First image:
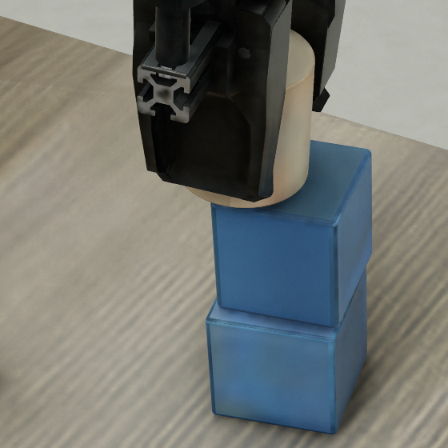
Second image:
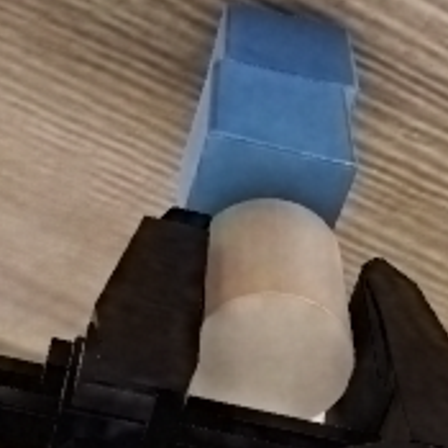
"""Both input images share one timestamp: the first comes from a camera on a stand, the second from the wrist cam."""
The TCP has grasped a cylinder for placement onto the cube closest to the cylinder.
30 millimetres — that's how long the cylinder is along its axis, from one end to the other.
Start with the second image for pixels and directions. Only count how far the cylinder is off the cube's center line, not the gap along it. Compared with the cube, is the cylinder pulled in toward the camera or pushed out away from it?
Pushed out
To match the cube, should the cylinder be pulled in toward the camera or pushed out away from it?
Pulled in
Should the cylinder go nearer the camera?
Yes
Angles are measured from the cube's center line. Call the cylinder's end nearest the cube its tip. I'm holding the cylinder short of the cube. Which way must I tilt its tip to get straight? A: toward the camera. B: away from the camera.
A
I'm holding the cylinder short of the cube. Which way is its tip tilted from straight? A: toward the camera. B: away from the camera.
B
